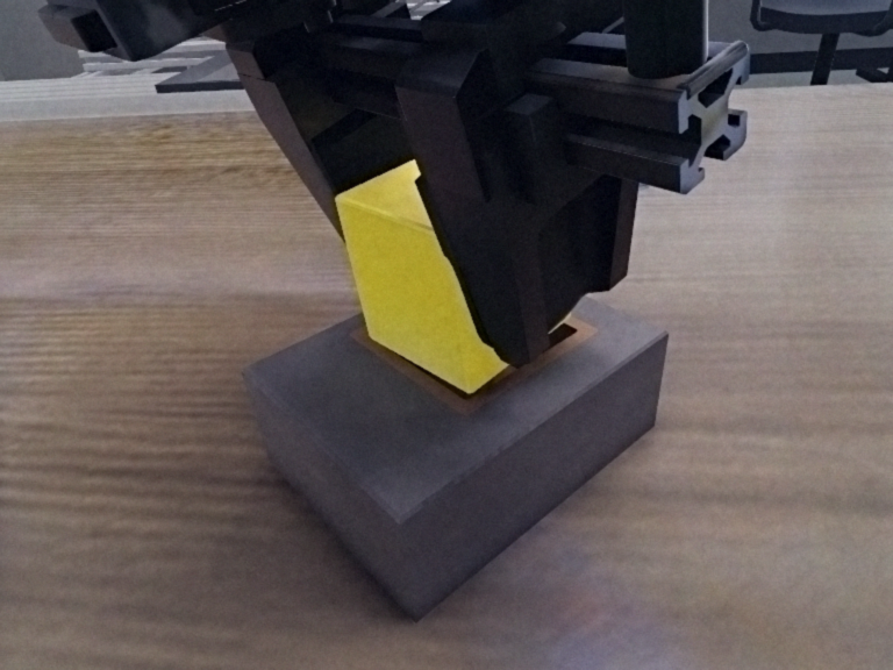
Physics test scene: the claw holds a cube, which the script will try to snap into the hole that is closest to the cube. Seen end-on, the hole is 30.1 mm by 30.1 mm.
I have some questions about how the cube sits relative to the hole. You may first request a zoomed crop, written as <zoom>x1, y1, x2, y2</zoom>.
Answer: <zoom>280, 110, 700, 530</zoom>
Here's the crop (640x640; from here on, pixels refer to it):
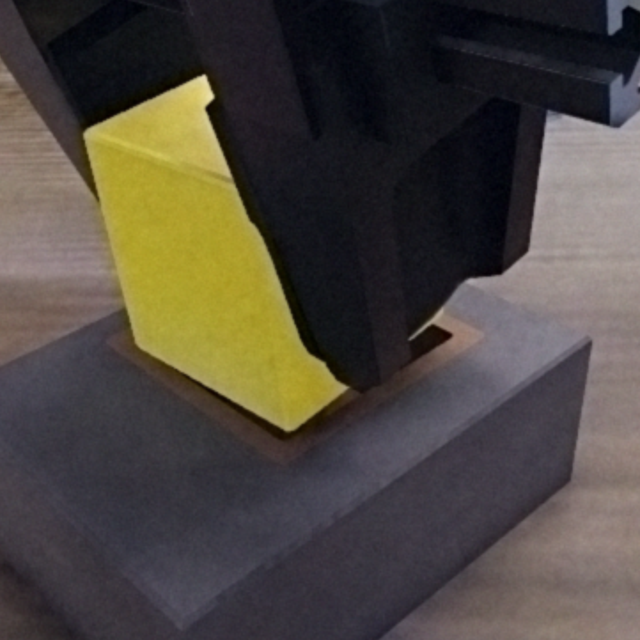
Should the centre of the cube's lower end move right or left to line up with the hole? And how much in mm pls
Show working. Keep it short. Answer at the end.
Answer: Leading end at (287, 332), hole at (291, 337)
Gap along the axis ≈ 1.2 mm
Pushed straight in, it lands at (288, 340)
Its miss has a component of 3.0 px left
Scale that way ≈ 7.65 px/mm
Offset = 3.0 / 7.65 = 0.4 mm
=> 0.4 mm right
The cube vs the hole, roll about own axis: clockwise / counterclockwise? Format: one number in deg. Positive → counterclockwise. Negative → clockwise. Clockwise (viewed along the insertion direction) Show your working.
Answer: Across its leading end, its midline runs from (206, 389) to (360, 282)
Matched to the hole, that would run from (202, 386) to (364, 284)
So it's rolled about 3° counterclockwise
=> 3
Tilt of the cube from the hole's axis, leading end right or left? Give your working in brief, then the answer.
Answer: Leading end at (287, 332)
10 mm back along its center line: (279, 267)
If it were straight, that would be at (284, 265)
The difference has a component of 5.1 px left
At about 8.08 px/mm, that's 5.1 / 8.08 = 0.6 mm
Its rear end leans asin(0.6 / 10) = 3° that way, so its leading end points right
=> right
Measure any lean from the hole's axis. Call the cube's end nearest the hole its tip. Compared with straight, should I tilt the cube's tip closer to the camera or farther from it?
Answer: Closer to the camera.
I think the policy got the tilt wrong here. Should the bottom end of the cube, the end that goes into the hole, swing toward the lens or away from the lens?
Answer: toward
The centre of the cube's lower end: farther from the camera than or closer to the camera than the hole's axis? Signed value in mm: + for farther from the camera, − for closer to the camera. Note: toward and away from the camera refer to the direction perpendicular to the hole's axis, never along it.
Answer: -0.6
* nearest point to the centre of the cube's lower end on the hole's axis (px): (290, 329)
